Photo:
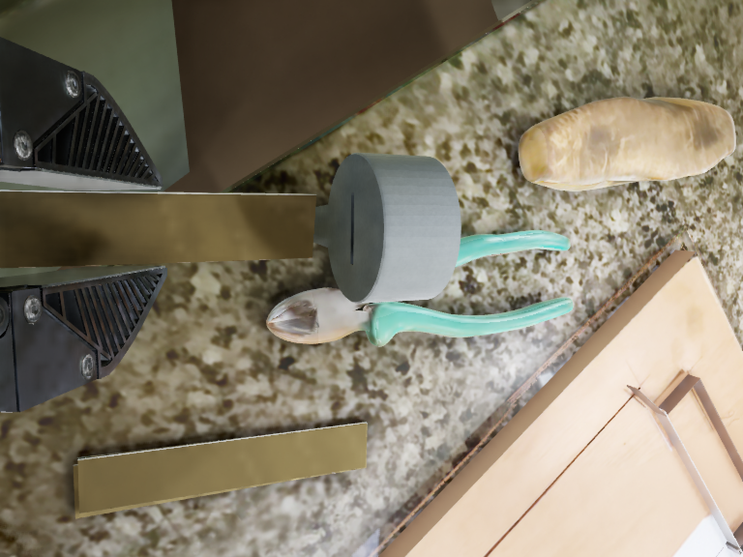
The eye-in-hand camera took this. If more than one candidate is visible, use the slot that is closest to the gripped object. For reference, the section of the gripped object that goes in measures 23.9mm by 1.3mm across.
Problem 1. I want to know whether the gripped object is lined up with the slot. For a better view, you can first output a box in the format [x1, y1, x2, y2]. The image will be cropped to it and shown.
[20, 60, 410, 450]
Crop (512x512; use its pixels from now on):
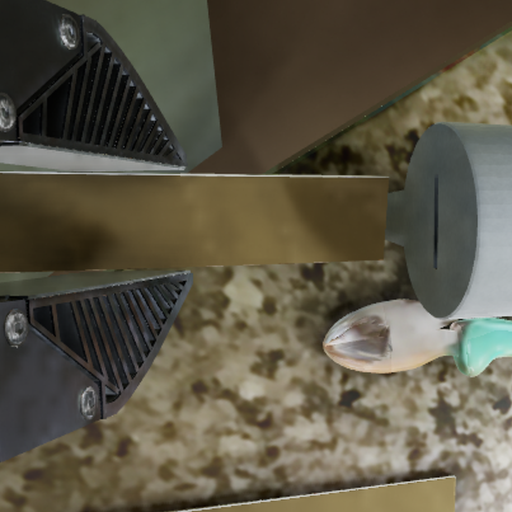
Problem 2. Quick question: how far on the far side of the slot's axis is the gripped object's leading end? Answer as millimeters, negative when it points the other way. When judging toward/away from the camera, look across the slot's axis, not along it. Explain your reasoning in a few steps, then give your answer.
Leading end at (385, 218), slot at (435, 221)
Gap along the axis ≈ 9.5 mm
Pushed straight in, it lands at (417, 218)
Its miss has a component of 18.1 px to the far side
Scale that way ≈ 1.37 px/mm
Offset = 18.1 / 1.37 = 13.2 mm
=> 13.2
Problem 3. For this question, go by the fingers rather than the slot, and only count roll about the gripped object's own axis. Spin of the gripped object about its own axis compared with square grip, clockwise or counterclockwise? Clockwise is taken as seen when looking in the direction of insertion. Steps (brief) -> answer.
Across its leading end, its midline runs from (383, 259) to (388, 176)
Square in the fingers, that would run from (386, 260) to (385, 176)
So it's rolled about 14° clockwise
=> Clockwise
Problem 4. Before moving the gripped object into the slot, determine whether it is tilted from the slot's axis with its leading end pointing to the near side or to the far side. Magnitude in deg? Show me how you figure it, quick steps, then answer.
If it were straight, the gripped object would be seen about 71° from end-on
It's seen about 70° from end-on
Its tail end leans 71 - 70 = 1° to the near side, so its leading end points to the far side
=> Far side, 1 degree
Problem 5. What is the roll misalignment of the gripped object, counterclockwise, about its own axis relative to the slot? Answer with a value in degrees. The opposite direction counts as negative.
-12
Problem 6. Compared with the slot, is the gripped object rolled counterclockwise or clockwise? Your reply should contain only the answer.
Clockwise
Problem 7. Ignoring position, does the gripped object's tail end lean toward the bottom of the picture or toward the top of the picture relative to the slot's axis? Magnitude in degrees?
0 degrees
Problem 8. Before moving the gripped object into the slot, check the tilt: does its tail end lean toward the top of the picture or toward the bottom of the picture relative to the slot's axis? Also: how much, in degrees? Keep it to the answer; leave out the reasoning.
0 degrees
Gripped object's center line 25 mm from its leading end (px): (296, 219)
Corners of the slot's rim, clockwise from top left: (434, 175), (438, 174), (437, 269), (433, 268)
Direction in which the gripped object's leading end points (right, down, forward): [0.91, -0.04, 0.42]
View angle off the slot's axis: 67 degrees
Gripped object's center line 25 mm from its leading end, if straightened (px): (295, 218)
